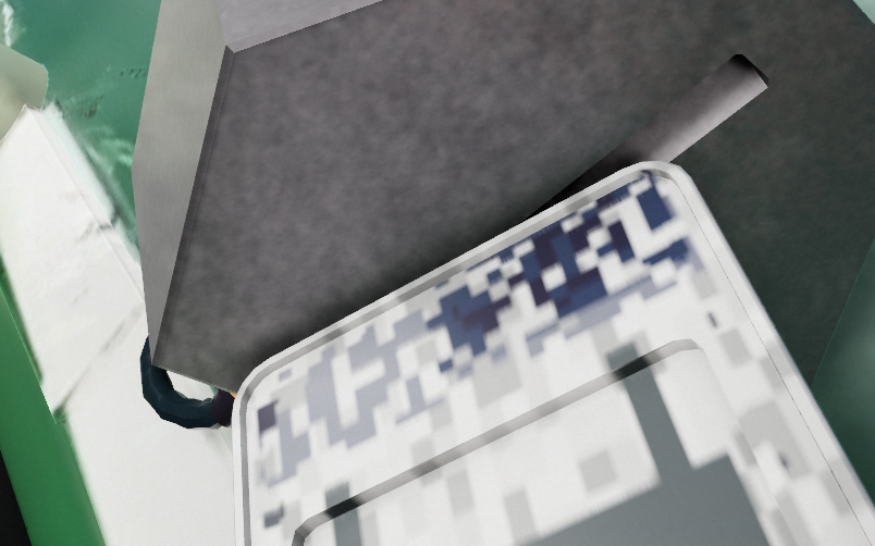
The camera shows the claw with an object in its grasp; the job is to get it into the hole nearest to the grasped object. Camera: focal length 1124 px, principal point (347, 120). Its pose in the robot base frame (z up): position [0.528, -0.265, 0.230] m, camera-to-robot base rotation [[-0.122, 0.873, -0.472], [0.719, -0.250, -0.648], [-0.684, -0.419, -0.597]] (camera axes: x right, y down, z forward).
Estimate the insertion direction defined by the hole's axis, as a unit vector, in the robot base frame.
[-0.90, -0.44, 0.00]

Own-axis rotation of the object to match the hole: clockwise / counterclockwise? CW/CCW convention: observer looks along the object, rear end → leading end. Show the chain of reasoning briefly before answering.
Across its leading end, its midline runs from (259, 378) to (656, 167)
Matched to the hole, that would run from (292, 401) to (628, 134)
So it's rolled about 13° clockwise
Answer: counterclockwise

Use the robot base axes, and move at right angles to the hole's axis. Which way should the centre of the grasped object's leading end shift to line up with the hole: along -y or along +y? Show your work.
Move right ≈ 16.2 mm, along [-0.40, 0.81, -0.43]
Move to the far side ≈ 2.8 mm, along [0.19, -0.39, -0.90]
y: 16.2 × 0.81 + 2.8 × -0.39 = 12.0 mm
Answer: +y

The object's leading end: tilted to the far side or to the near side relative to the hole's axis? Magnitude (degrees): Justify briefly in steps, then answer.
If it were straight, the object would be seen about 54° from end-on
It's seen about 46° from end-on
Its rear end leans 54 - 46 = 8° to the near side, so its leading end points to the far side
Answer: far side, 8°

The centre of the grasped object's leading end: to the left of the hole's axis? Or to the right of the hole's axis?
left

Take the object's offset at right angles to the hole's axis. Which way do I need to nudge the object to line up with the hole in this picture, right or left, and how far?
Right, 16.2 mm

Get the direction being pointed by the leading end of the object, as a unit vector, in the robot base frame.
[-0.88, -0.45, -0.16]

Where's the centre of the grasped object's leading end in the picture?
(447, 278)

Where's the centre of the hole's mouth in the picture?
(540, 233)

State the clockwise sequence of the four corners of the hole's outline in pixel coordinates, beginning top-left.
(338, 364), (739, 51), (773, 82), (380, 381)

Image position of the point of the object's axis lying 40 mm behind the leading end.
(503, 498)

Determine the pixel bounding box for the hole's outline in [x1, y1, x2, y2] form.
[338, 51, 773, 381]

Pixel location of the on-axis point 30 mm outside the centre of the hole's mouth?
(612, 393)

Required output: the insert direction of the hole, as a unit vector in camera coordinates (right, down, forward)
[-0.21, -0.67, 0.71]

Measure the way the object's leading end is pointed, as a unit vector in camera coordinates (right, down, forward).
[-0.11, -0.59, 0.80]

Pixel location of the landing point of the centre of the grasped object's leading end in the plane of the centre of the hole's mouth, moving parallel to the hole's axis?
(441, 260)

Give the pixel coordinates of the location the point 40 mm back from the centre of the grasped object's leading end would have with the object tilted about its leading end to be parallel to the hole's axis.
(531, 514)
